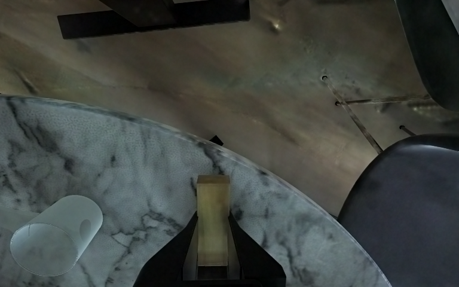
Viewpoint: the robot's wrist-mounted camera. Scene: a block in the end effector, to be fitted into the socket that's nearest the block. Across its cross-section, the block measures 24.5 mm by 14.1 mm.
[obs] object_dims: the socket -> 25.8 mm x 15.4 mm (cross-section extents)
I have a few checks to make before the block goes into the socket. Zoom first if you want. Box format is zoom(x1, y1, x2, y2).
zoom(160, 107, 340, 287)
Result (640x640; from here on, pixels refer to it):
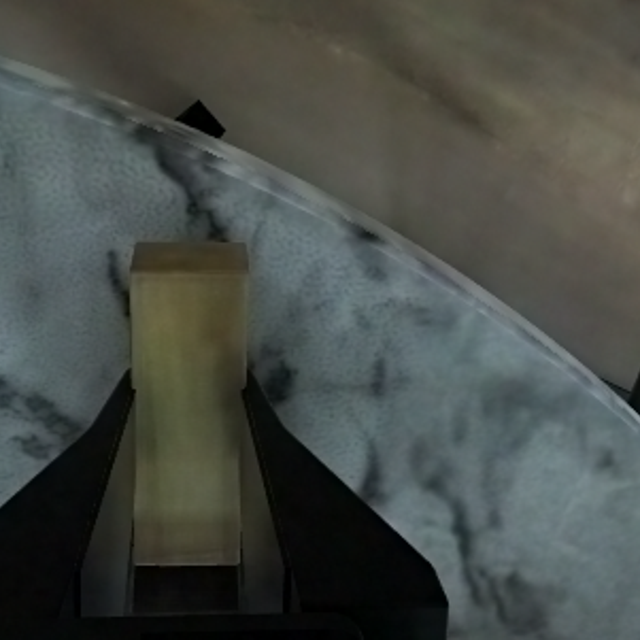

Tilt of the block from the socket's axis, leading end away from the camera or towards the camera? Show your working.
If it were straight, the block would be seen about 24° from end-on
It's seen about 46° from end-on
Its tail end leans 46 - 24 = 22° away from the camera, so its leading end points towards the camera
Answer: Towards

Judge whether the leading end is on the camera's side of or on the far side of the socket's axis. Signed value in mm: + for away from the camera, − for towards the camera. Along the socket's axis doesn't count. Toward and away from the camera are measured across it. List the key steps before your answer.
Leading end at (187, 543), socket at (185, 576)
Gap along the axis ≈ 4.2 mm
Pushed straight in, it lands at (188, 551)
Its miss has a component of 25.4 px away from the camera
Scale that way ≈ 4.35 px/mm
Offset = 25.4 / 4.35 = 5.8 mm
Answer: 5.8

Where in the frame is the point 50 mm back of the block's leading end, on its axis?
(189, 360)

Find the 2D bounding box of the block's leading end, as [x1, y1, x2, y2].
[133, 520, 240, 567]

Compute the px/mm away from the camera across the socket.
4.4

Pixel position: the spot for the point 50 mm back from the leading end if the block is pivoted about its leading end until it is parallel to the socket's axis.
(186, 428)
